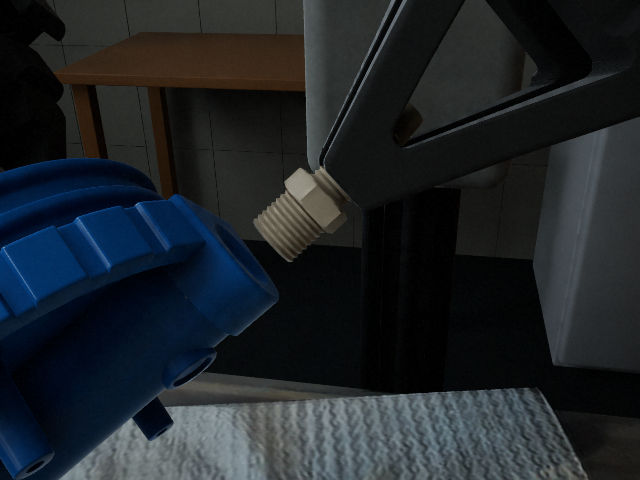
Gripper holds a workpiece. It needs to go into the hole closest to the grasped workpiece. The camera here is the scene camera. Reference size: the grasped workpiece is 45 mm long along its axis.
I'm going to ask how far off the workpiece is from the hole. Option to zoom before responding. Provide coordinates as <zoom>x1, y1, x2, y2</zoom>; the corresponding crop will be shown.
<zoom>220, 60, 500, 340</zoom>
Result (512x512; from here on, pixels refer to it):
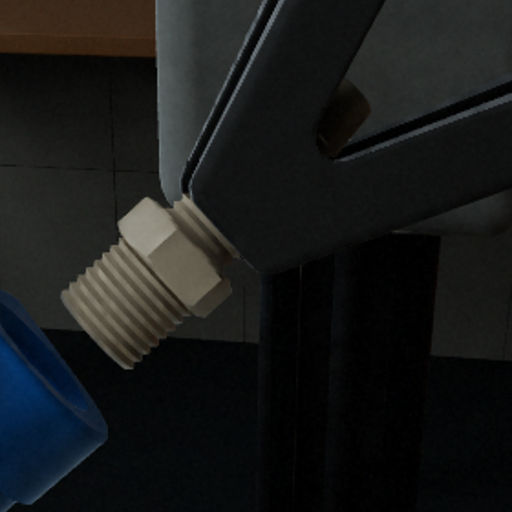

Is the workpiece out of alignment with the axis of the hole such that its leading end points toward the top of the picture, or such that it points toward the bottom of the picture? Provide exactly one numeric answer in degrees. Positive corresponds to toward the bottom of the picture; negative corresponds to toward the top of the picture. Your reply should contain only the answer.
+2

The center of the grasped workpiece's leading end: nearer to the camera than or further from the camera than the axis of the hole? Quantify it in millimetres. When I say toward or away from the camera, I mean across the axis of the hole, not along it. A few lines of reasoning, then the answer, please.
Leading end at (93, 332), hole at (38, 354)
Gap along the axis ≈ 7.3 mm
Pushed straight in, it lands at (50, 370)
Its miss has a component of 1.9 px nearer to the camera
Scale that way ≈ 1.19 px/mm
Offset = 1.9 / 1.19 = 1.6 mm
Answer: nearer, 1.6 mm

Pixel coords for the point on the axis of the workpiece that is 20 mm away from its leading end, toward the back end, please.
(211, 226)

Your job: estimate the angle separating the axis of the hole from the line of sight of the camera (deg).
81°

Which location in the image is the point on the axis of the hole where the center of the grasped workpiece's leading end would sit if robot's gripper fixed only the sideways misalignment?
(81, 317)

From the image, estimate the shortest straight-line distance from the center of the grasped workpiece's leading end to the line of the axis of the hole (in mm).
3.0 mm
